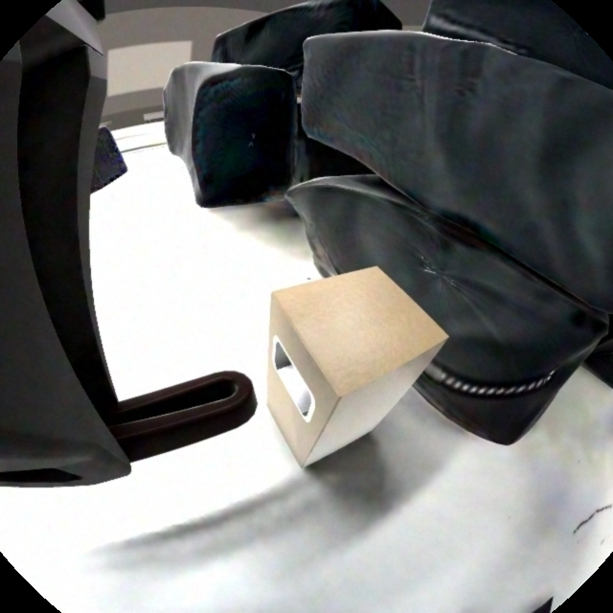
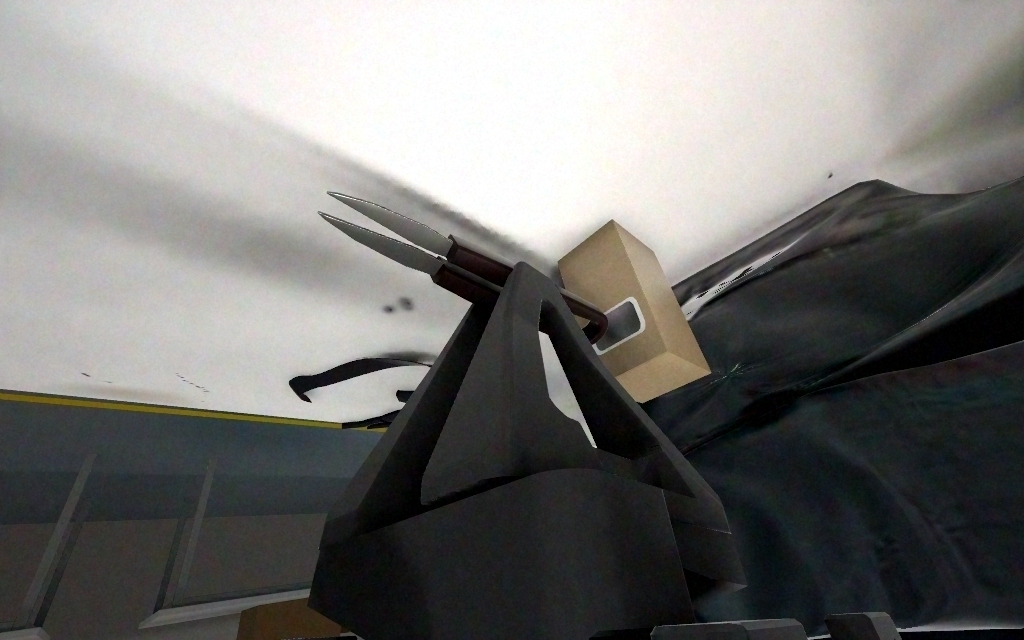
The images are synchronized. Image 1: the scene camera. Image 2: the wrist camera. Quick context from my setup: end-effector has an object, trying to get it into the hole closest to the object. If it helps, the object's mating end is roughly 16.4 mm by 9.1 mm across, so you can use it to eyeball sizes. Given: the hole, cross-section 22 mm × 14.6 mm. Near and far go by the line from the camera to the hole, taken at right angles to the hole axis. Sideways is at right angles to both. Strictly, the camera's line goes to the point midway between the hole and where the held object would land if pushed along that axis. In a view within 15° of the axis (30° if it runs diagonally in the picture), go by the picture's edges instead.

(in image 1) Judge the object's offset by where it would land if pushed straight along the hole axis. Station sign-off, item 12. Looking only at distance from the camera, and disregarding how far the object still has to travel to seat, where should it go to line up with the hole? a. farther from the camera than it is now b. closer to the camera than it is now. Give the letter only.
a

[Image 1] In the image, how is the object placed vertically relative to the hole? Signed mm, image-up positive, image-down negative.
+1.3 mm
